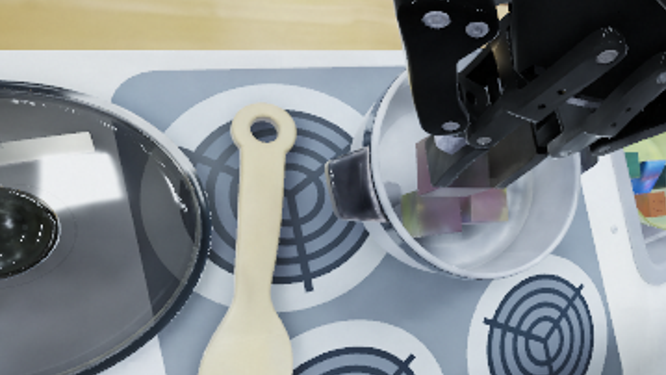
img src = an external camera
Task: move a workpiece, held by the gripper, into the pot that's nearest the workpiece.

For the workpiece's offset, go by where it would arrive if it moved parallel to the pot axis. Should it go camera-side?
No.

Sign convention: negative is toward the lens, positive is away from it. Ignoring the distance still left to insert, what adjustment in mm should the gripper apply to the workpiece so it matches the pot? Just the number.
32.3

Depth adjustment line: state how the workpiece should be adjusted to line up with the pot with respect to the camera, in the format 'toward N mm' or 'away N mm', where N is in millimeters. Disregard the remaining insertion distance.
away 32.3 mm
